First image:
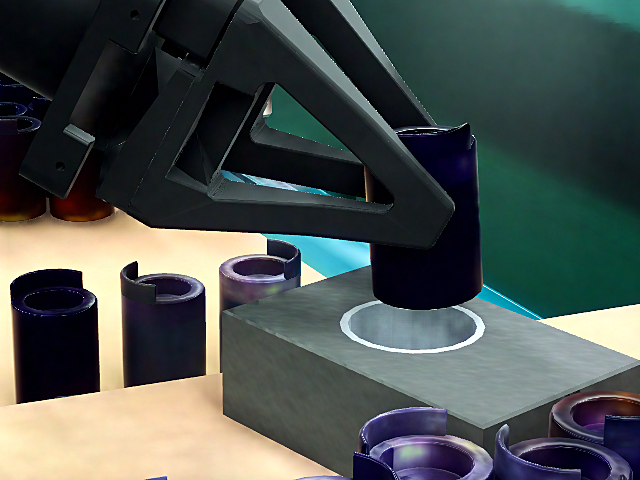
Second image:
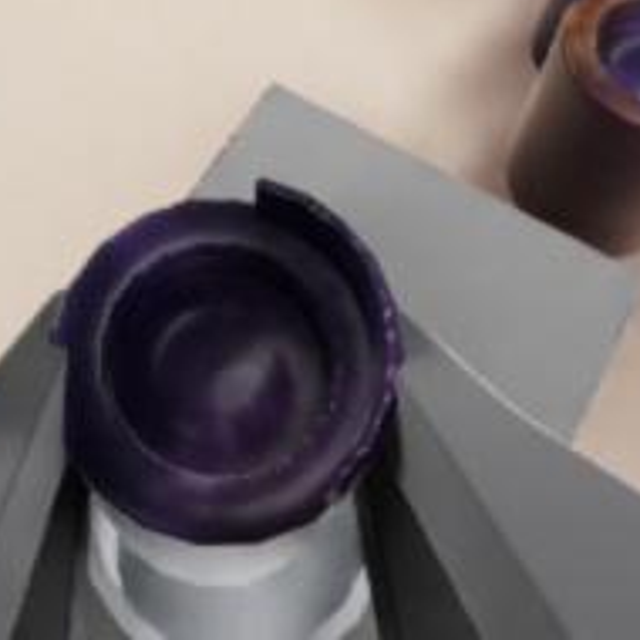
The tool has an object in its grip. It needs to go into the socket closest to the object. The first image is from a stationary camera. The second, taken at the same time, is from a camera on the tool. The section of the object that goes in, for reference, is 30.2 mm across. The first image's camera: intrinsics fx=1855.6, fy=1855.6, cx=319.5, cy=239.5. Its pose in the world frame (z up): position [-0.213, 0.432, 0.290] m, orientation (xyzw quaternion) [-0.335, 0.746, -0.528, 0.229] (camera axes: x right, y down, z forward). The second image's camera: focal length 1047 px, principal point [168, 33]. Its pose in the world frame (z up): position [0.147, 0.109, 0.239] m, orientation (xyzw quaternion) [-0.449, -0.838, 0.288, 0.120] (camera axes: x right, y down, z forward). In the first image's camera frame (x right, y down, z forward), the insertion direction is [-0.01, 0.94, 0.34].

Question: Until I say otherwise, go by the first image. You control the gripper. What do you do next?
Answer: Swing the object's top 5 deg right, pivoting on its bottom. Shift the object 3.9 mm left. Then guide it straight in.
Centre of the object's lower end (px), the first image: [427, 290]
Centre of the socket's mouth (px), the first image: [412, 324]
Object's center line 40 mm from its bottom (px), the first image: [419, 152]
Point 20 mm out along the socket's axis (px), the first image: [414, 257]
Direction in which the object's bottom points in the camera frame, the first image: [0.07, 0.94, 0.35]
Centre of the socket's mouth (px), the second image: [232, 497]
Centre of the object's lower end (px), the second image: [215, 447]
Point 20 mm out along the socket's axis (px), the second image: [230, 456]
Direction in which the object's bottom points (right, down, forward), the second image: [0.03, 0.52, 0.85]
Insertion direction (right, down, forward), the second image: [0.06, 0.59, 0.81]
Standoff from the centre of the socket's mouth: 9.9 mm
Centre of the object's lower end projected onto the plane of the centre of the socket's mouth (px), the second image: [216, 467]
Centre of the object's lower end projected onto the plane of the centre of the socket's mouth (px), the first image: [426, 323]
